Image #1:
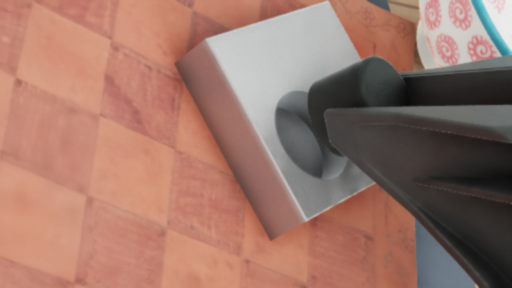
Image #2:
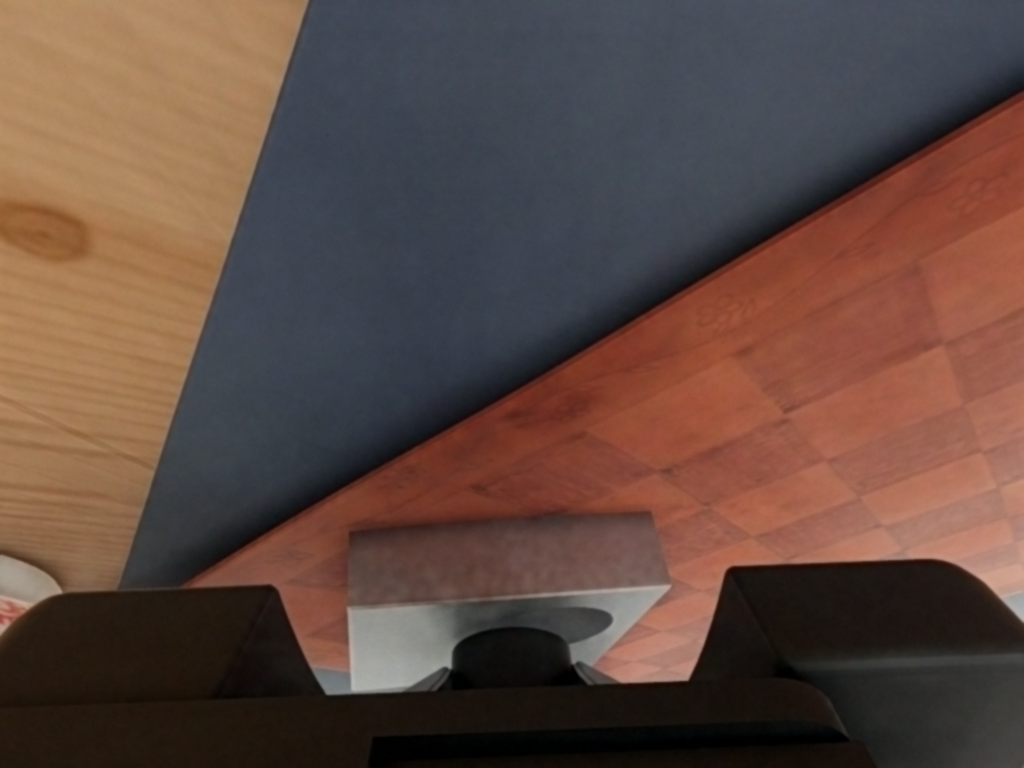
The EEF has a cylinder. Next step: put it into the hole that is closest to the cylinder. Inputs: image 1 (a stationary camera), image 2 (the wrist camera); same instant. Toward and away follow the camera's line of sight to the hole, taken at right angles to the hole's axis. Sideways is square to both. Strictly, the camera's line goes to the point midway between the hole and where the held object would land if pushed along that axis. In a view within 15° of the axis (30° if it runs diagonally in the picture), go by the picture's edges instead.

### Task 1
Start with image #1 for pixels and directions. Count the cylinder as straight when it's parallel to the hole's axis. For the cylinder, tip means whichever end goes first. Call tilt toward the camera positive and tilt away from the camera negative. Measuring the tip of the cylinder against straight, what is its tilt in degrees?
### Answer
+6°
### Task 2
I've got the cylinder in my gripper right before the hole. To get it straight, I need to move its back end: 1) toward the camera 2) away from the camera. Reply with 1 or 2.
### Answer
1
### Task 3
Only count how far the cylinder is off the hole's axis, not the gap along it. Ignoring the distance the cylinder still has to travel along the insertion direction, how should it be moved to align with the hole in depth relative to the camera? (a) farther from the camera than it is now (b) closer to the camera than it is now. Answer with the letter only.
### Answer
b
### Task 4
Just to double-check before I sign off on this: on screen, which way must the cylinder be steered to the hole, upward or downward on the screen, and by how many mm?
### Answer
Downward, 0.8 mm
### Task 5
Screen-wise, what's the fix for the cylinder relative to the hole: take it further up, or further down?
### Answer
Take it further down on the screen.
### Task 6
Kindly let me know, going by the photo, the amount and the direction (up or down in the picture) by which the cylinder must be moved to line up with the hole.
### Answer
Down, 0.8 mm
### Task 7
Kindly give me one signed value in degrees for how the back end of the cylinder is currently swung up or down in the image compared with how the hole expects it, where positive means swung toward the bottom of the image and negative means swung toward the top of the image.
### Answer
+8°
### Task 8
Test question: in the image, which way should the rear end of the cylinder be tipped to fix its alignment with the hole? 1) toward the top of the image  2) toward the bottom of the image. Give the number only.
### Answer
1
